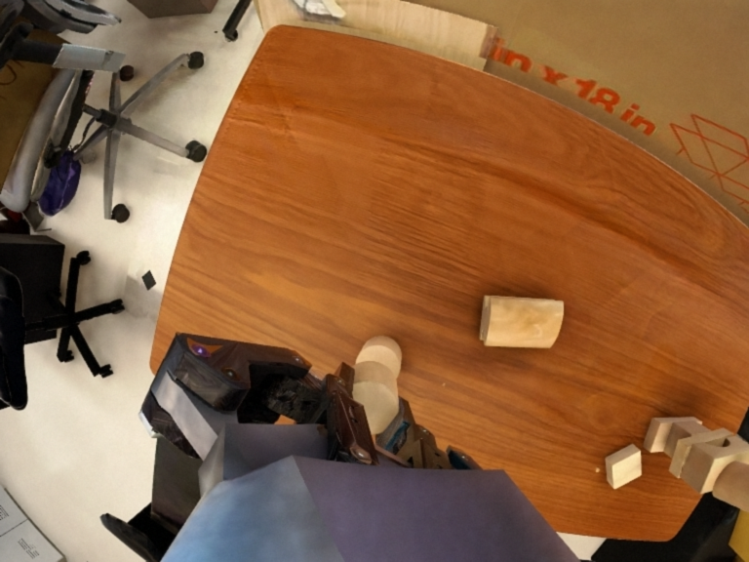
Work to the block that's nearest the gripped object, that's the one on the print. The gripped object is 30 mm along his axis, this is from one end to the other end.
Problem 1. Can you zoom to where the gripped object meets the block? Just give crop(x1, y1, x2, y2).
crop(310, 320, 420, 430)
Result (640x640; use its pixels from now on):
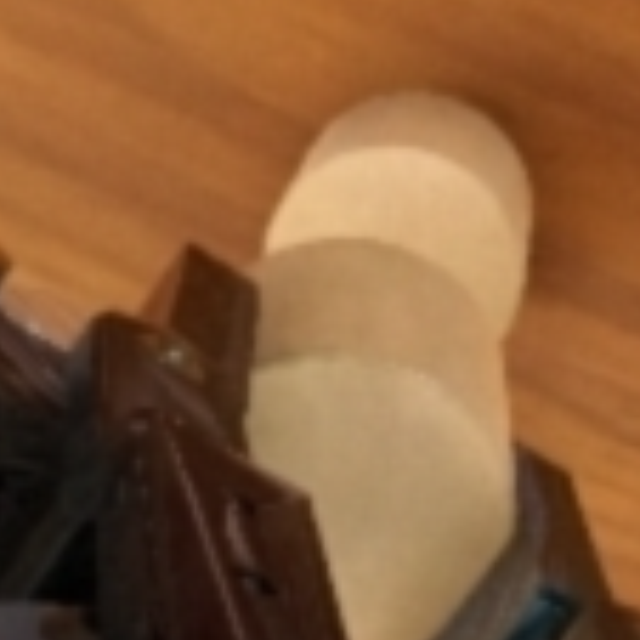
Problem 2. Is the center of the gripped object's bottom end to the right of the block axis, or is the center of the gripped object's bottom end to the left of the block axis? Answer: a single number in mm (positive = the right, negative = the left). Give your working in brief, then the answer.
Leading end at x=347, y=378, block at x=392, y=272
Gap along the axis ≈ 35.6 mm
Pushed straight on, it lands at x=388, y=272
Its miss has a component of 3.2 px to the left
Scale that way ≈ 9.18 px/mm
Offset = 3.2 / 9.18 = 0.3 mm
Answer: -0.3
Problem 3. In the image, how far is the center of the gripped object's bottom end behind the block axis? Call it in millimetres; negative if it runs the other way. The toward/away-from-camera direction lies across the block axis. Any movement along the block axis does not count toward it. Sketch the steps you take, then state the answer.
Leading end at x=347, y=378, block at x=392, y=272
Gap along the axis ≈ 35.6 mm
Pushed straight on, it lands at x=388, y=272
Its miss has a component of 1.5 px away from the viewer
Scale that way ≈ 8.7 px/mm
Offset = 1.5 / 8.7 = 0.2 mm
Answer: 0.2
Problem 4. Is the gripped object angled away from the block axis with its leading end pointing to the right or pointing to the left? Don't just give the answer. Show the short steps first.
Leading end at x=347, y=378
30 mm back along its center line: x=333, y=520
If it were straight, that would be at x=299, y=501
The difference has a component of 38.2 px to the right
At about 12.73 px/mm, that's 38.2 / 12.73 = 3.0 mm
Its back end leans asin(3.0 / 30) = 6° that way, so its leading end points to the left
Answer: Left
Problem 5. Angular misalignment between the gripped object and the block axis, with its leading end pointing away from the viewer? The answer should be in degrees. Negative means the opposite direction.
-1
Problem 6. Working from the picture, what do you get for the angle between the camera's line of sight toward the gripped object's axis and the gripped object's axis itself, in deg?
22 deg
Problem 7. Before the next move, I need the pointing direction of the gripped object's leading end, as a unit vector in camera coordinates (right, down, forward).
[0.03, -0.09, 1.00]
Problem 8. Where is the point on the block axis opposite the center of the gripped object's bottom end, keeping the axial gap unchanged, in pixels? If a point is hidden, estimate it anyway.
x=351, y=378
